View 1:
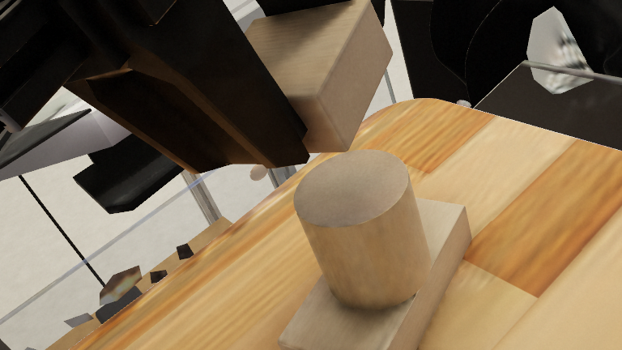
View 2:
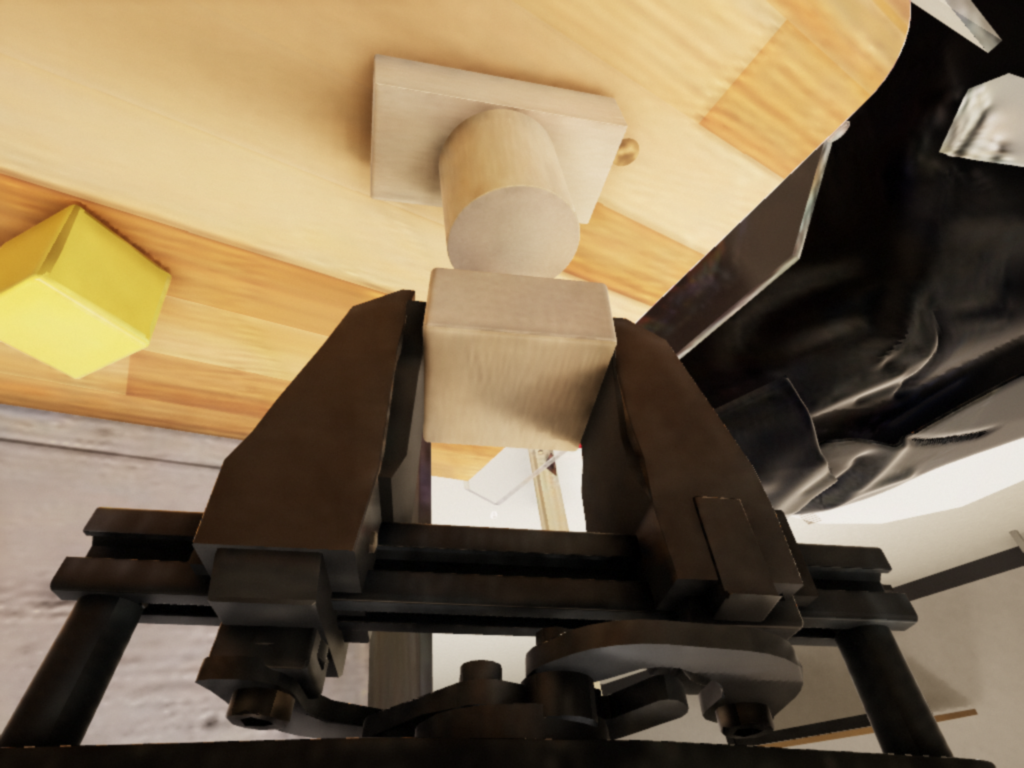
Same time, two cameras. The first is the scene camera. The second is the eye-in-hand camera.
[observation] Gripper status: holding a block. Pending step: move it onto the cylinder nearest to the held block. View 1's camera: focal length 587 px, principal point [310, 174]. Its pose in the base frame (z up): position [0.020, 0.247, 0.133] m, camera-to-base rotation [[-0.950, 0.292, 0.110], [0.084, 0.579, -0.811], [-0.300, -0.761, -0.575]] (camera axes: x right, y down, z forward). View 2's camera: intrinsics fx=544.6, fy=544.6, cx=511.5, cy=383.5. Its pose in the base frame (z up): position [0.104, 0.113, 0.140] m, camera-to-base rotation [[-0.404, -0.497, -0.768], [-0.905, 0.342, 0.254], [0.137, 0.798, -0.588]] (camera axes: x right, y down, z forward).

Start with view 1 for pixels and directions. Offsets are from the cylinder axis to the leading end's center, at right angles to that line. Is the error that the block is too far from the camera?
No
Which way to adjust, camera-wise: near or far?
Far.
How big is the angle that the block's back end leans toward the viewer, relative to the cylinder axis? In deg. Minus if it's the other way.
4.1
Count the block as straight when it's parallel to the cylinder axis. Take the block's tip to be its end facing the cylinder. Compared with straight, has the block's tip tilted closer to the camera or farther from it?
Farther from the camera.
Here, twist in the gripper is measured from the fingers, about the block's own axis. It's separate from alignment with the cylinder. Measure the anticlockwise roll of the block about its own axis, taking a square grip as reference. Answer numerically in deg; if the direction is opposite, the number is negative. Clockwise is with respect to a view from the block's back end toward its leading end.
0.0
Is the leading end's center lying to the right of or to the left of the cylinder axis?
Left
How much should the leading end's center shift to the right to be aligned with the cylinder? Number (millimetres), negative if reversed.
2.3
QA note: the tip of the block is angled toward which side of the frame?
Right
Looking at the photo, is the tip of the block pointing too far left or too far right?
It's pointing too far right.
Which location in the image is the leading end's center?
[310, 105]
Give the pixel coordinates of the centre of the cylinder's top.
[349, 185]
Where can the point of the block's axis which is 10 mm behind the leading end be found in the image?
[289, 69]
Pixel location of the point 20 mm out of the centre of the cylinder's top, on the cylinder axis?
[326, 119]
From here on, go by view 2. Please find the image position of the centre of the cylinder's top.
[514, 245]
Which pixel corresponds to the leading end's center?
[510, 338]
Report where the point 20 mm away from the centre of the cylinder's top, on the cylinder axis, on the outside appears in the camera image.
[528, 311]
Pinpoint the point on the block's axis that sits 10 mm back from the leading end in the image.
[510, 378]
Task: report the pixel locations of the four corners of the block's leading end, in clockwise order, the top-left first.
[431, 264], [608, 281], [571, 396], [429, 386]
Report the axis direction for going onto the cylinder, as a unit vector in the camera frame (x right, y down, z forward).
[-0.14, -0.80, 0.59]
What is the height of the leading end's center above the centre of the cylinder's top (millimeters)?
26.8
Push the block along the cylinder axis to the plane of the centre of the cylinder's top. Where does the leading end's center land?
[493, 246]
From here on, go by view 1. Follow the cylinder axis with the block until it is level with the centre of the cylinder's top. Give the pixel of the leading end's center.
[343, 197]
